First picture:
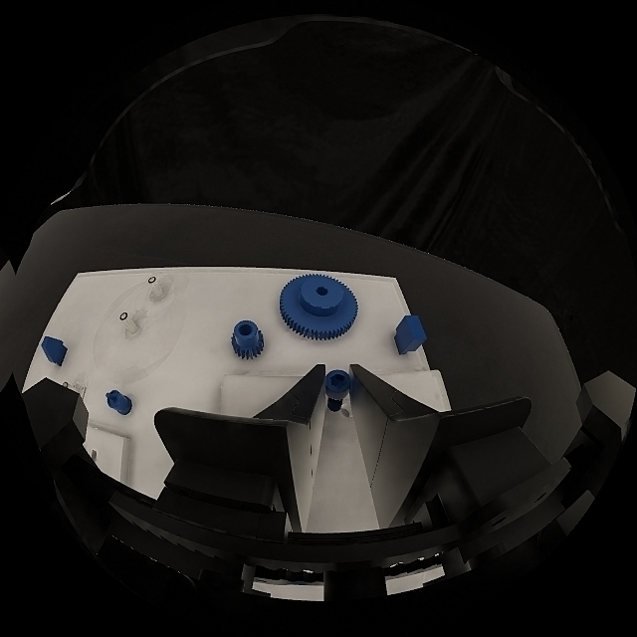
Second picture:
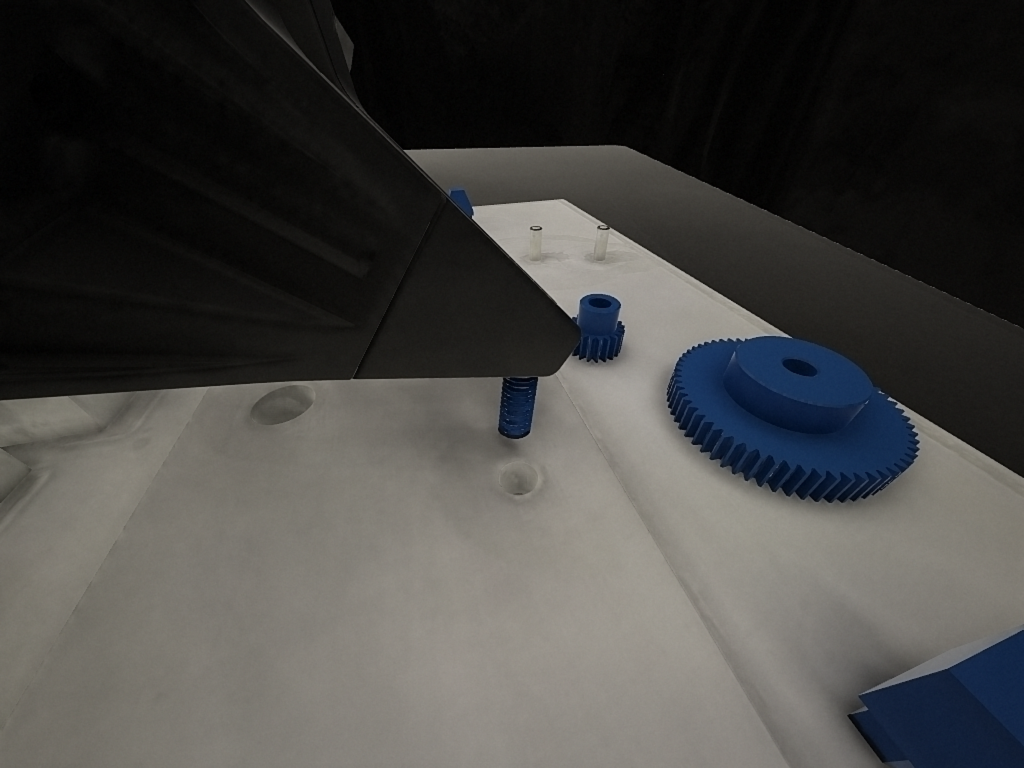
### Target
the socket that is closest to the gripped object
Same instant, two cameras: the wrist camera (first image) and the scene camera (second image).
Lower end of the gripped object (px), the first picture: (334, 405)
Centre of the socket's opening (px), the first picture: (348, 409)
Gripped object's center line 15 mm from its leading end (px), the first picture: (336, 393)
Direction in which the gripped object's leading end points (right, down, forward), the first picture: [0.00, 0.72, 0.70]
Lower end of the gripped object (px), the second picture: (514, 429)
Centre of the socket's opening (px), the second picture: (518, 477)
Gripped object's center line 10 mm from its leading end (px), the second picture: (518, 394)
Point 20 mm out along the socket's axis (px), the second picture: (518, 416)
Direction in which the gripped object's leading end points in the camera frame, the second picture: [-0.09, 0.86, 0.49]
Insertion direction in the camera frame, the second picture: [0.01, 0.76, 0.64]
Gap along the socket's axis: 5.8 mm
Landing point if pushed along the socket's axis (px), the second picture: (514, 444)
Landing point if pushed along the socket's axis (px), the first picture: (332, 407)
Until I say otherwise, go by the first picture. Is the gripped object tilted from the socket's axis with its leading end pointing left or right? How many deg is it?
9.0° right
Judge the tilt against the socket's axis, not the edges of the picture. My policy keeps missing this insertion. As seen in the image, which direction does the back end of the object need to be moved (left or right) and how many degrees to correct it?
Right, 9.0 degrees
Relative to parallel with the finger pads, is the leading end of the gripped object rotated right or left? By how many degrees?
0.6° left
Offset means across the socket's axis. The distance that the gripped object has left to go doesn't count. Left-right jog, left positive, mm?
-9.7 mm
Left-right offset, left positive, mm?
9.7 mm
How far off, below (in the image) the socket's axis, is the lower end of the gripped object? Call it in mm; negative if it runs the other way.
-1.0
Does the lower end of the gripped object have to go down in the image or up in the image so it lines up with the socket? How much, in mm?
1.0 mm down
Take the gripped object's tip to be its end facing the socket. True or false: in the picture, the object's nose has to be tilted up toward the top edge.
True
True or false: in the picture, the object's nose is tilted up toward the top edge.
False
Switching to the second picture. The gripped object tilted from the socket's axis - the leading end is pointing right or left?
Left
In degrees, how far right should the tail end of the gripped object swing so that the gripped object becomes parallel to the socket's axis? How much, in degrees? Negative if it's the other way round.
-6.2
